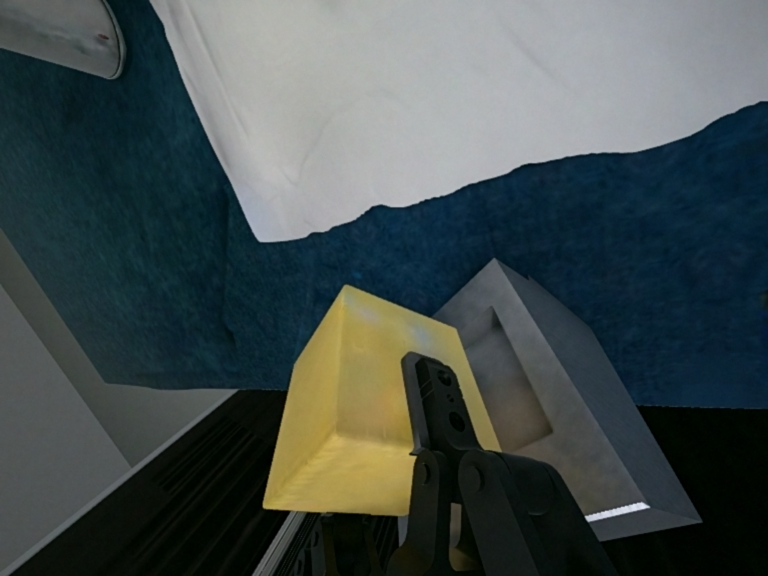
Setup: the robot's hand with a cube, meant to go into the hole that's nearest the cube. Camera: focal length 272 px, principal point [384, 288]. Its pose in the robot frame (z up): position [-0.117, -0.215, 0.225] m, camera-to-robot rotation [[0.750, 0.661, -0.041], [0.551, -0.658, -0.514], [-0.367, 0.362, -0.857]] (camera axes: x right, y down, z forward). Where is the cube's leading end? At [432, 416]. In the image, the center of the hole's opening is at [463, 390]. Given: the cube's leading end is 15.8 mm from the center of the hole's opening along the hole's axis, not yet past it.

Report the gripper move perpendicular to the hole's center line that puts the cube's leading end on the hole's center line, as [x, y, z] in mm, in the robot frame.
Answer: [-6.3, 12.1, -12.3]
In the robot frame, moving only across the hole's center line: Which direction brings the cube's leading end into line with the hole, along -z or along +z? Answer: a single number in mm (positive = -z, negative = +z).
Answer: 12.3
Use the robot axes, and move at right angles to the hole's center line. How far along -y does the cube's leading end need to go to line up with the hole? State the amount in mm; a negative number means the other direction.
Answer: -12.1
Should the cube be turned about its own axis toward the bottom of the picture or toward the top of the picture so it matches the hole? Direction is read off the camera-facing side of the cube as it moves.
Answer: Down
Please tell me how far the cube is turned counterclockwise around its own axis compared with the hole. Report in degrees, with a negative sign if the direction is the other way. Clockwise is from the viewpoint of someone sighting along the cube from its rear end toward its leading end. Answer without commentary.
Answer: 2
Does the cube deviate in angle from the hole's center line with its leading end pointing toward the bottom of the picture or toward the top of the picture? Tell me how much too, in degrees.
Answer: Up, 4°
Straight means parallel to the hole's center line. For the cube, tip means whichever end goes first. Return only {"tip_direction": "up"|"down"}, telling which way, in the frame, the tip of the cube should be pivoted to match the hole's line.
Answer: {"tip_direction": "down"}
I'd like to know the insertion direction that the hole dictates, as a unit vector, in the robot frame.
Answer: [0.89, 0.00, -0.46]
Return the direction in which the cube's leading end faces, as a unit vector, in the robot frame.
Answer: [0.87, 0.04, -0.50]
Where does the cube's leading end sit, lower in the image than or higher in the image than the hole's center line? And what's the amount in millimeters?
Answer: Lower, 18.4 mm
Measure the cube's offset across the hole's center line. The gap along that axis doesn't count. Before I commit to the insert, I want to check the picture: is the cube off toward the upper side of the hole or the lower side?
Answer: It's off toward the lower side in the picture.
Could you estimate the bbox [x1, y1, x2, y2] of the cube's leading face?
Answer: [391, 327, 509, 517]
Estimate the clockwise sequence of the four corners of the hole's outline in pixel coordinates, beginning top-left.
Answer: [415, 367], [492, 304], [555, 434], [431, 489]
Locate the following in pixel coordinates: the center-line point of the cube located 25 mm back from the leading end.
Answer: [393, 407]
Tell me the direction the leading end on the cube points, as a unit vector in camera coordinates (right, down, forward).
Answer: [0.85, 0.37, 0.37]
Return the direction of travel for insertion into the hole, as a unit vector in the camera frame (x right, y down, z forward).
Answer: [0.83, 0.42, 0.35]
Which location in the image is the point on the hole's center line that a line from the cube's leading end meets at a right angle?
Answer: [442, 382]
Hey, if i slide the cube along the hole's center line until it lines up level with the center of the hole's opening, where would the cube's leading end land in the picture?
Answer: [454, 423]
